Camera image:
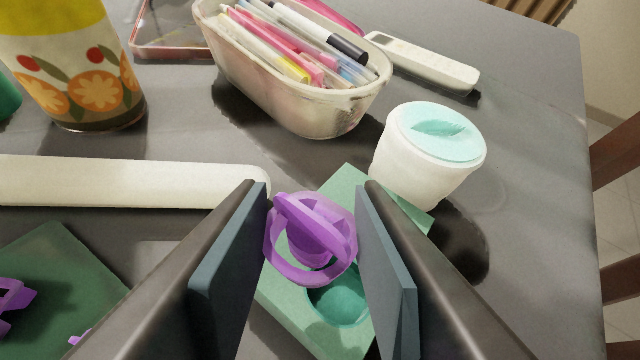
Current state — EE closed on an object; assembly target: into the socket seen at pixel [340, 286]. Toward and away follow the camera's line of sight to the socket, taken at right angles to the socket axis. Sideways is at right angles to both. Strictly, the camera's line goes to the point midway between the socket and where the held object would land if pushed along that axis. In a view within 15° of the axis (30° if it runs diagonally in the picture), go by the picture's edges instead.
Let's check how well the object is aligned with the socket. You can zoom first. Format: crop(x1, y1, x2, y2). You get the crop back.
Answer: crop(190, 120, 430, 360)
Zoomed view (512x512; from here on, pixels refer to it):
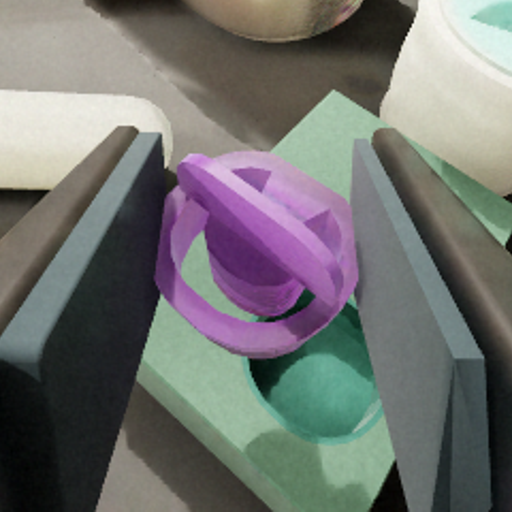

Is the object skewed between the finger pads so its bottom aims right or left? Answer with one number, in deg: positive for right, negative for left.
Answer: 0

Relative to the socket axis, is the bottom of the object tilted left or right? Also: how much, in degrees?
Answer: Right, 6°

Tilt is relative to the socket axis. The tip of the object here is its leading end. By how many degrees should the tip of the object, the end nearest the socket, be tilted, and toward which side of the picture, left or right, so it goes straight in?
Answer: 6° to the left

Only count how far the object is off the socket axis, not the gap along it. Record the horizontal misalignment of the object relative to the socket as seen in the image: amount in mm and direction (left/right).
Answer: 16.4 mm left

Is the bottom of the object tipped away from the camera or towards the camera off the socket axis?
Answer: Away

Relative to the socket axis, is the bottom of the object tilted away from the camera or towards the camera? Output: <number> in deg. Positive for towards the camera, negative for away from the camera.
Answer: -4

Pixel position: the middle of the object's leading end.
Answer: [257, 271]

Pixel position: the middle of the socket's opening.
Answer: [320, 354]

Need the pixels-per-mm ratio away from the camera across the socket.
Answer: 4.8

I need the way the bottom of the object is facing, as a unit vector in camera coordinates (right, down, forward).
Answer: [-0.02, 0.61, 0.79]

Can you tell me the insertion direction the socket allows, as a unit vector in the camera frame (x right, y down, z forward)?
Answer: [-0.15, 0.62, 0.77]

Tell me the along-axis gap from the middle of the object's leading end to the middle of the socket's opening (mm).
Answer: 34.8 mm

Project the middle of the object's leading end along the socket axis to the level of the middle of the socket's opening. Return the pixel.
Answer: [237, 340]

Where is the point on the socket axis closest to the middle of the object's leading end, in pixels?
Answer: [367, 290]
